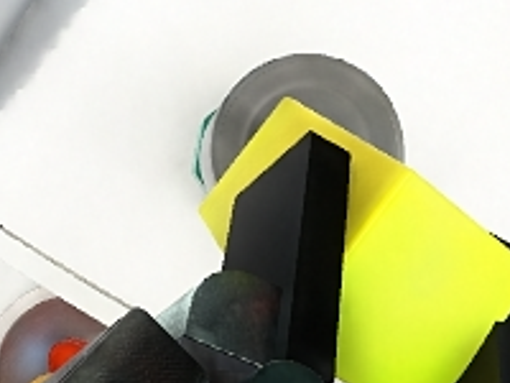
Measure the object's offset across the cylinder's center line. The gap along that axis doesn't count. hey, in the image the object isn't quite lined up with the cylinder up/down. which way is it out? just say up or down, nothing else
down
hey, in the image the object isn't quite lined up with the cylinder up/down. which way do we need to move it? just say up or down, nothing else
up
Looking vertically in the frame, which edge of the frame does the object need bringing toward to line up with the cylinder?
The top edge
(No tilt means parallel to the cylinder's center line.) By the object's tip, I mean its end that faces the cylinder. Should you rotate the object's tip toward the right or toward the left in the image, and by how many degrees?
Toward the right, 8.3°
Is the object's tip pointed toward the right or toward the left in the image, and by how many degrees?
Toward the left, 8.3°
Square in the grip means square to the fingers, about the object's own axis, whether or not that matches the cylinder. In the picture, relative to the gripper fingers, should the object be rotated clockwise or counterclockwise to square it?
It should be rotated counterclockwise.
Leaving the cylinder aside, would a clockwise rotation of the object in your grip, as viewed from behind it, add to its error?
Yes
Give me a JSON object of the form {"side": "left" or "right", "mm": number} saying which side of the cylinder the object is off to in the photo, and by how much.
{"side": "left", "mm": 4.2}
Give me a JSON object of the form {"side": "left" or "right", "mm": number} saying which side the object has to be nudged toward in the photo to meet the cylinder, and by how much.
{"side": "right", "mm": 4.2}
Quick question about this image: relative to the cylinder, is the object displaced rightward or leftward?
It's displaced leftward.
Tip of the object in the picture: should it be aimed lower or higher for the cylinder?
lower
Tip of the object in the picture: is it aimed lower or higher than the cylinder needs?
higher
